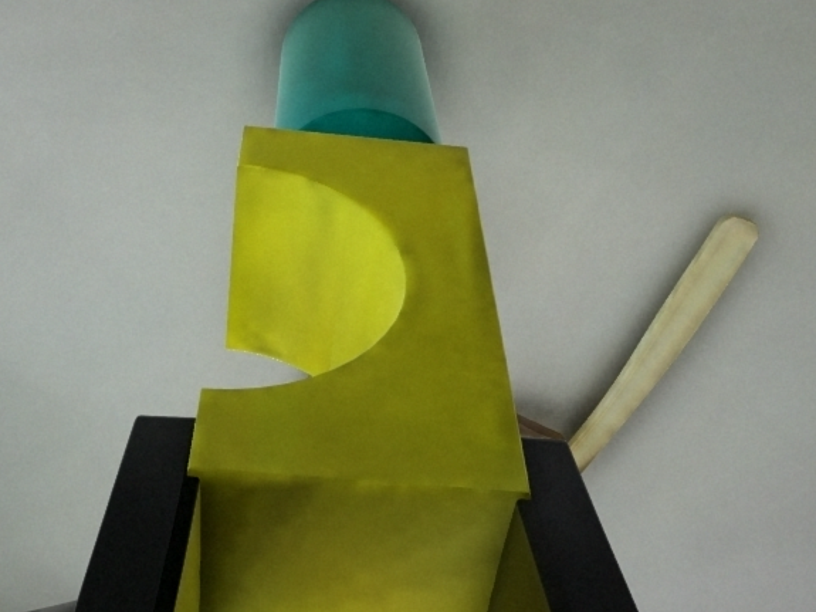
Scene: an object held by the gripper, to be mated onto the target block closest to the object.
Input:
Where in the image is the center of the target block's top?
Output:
(359, 194)
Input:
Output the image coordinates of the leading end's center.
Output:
(344, 228)
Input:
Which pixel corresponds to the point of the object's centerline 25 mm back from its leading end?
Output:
(344, 346)
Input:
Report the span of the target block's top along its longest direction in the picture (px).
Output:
183 px
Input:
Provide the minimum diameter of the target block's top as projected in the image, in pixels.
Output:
162 px
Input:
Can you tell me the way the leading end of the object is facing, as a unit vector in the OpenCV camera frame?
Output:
[0.00, -0.55, 0.83]
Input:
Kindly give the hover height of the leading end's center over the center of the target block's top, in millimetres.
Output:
21.1 mm
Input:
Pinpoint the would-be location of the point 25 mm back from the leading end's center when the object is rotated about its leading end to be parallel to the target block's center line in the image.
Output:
(350, 332)
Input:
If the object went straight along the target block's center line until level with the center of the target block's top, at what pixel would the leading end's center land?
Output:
(341, 161)
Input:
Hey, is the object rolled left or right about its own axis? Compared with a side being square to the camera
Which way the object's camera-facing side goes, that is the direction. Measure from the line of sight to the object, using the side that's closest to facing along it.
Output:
right
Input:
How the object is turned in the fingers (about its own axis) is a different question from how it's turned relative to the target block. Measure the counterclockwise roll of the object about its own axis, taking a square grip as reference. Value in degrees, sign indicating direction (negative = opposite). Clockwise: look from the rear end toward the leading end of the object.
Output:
-1
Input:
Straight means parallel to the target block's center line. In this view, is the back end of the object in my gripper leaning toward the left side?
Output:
Yes
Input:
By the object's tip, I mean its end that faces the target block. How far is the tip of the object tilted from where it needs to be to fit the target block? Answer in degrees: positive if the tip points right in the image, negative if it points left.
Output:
+2°
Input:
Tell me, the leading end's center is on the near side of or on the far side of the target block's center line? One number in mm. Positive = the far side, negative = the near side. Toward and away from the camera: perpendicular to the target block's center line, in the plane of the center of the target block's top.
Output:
-5.8
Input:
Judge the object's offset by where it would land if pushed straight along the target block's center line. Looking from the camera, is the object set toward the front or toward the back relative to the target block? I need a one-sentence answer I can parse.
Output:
It is set toward the front.
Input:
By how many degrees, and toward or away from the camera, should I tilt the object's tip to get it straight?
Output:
4 degrees, away from the camera.
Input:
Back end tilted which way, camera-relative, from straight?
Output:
Away from the camera.
